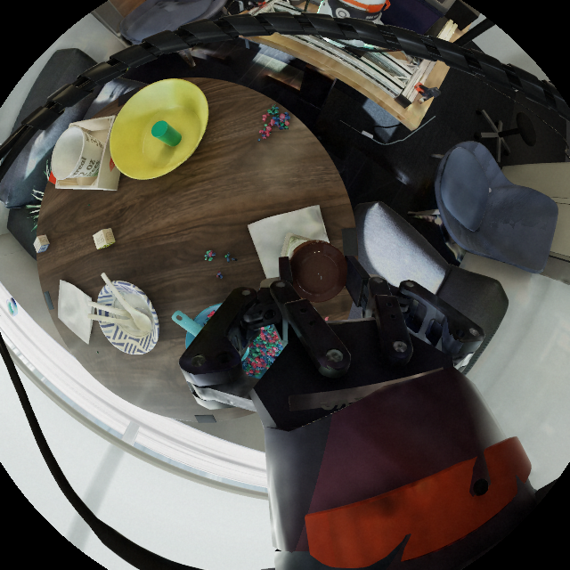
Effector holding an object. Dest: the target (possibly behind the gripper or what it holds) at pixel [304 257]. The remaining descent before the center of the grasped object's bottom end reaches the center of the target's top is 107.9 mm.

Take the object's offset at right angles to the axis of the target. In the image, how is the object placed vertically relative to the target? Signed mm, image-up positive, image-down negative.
+8.7 mm

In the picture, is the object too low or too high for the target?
It's too high in the picture.

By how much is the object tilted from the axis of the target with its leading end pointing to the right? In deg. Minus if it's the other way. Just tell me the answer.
1.4
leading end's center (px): [315, 269]
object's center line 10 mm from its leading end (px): [317, 272]
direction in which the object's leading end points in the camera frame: [-0.03, -0.31, 0.95]
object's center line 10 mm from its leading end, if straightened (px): [318, 272]
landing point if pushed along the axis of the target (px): [298, 250]
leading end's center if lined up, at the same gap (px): [324, 280]
